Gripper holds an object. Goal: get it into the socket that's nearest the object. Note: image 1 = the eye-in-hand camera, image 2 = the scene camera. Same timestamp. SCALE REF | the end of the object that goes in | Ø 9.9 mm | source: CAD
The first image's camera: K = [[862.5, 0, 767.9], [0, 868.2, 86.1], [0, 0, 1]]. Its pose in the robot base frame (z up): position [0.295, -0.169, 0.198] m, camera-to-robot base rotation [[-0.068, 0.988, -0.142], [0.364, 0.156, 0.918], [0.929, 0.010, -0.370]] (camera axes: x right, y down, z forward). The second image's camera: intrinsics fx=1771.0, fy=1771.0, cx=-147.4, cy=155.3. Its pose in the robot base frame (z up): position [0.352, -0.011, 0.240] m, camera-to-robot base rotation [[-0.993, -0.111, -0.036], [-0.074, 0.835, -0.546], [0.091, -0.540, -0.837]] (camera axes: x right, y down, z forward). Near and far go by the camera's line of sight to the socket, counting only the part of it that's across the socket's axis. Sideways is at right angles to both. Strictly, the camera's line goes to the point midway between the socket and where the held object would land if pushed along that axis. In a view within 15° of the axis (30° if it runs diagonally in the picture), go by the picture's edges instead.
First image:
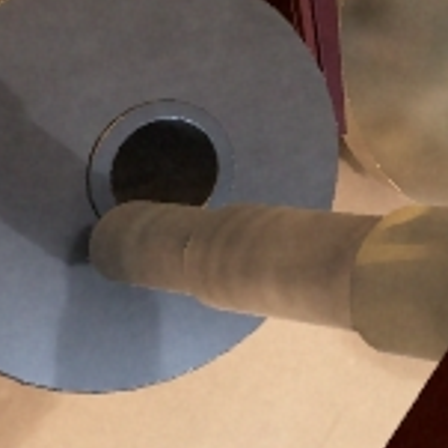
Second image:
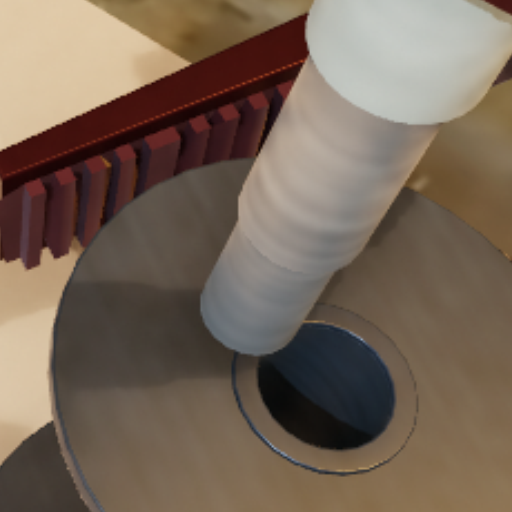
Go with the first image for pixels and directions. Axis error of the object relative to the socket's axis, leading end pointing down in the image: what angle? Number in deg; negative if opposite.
-0.5
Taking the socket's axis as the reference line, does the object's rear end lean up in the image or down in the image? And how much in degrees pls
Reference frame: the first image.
Down, 0.5 deg
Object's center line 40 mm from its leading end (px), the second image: (378, 83)
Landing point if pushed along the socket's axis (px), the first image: (113, 239)
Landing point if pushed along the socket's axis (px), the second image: (238, 328)
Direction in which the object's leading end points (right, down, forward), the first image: [-0.92, -0.02, 0.38]
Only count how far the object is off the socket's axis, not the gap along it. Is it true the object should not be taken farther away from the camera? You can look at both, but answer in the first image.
No
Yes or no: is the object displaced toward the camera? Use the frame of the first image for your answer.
Yes
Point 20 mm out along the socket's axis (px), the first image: (276, 179)
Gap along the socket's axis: 3 mm
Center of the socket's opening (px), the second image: (325, 384)
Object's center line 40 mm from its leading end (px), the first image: (372, 273)
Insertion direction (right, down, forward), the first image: [-0.93, -0.01, 0.37]
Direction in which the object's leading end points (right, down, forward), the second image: [-0.08, 0.55, 0.83]
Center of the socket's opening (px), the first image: (167, 171)
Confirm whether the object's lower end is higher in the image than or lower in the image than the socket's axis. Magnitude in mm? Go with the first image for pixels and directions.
Lower, 9 mm
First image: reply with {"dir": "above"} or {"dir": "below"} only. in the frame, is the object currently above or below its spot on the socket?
{"dir": "below"}
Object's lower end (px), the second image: (246, 315)
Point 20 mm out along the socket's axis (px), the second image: (395, 289)
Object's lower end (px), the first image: (128, 240)
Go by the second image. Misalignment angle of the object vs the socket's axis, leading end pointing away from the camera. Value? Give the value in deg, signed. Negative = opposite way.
-0.2
